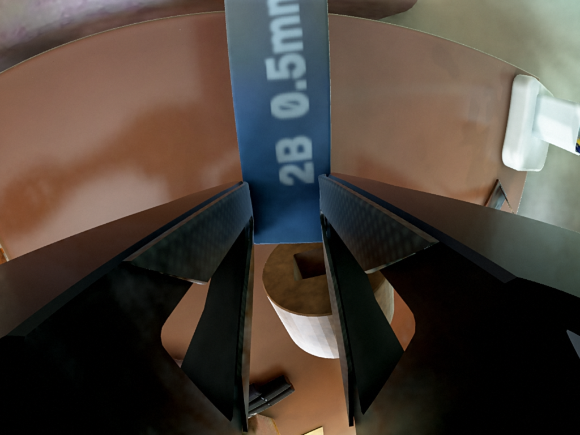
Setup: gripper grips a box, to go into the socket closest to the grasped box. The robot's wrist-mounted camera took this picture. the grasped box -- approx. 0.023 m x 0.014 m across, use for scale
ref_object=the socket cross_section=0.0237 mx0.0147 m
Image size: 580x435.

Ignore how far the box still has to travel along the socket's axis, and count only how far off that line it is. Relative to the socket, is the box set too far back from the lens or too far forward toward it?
Too far forward toward the lens, 3.7 mm.
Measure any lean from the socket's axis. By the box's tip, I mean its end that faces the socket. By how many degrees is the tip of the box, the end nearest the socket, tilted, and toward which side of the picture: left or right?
14.1° to the left
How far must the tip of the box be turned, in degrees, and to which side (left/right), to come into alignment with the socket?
14.1 degrees, right
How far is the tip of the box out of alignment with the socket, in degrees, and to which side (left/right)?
14.1 degrees, left
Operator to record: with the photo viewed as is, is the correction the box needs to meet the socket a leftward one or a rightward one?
Rightward
